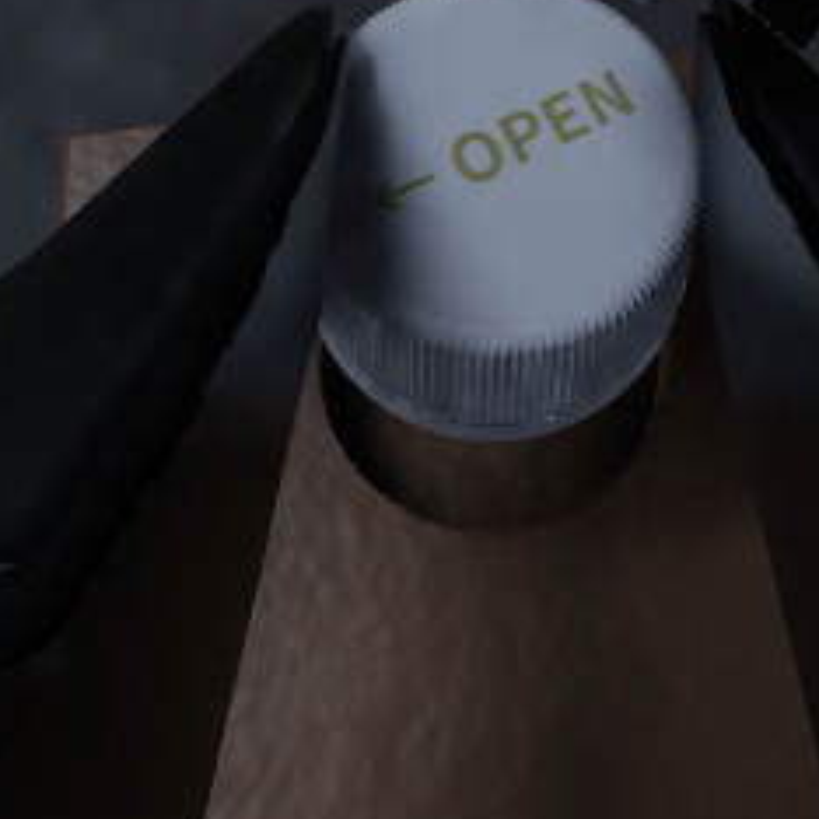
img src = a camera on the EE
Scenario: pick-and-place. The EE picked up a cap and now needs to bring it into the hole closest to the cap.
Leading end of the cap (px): (495, 240)
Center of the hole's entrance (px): (493, 327)
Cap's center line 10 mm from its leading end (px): (499, 176)
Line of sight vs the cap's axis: 26.2 deg
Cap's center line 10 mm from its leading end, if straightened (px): (499, 204)
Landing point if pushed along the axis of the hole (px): (488, 315)

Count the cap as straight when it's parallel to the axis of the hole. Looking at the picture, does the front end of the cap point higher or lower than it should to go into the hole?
lower

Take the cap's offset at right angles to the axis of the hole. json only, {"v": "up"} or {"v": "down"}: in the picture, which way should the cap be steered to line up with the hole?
{"v": "down"}

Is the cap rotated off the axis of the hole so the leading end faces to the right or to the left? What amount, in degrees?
Right, 0.4 deg
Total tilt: 11.8 deg
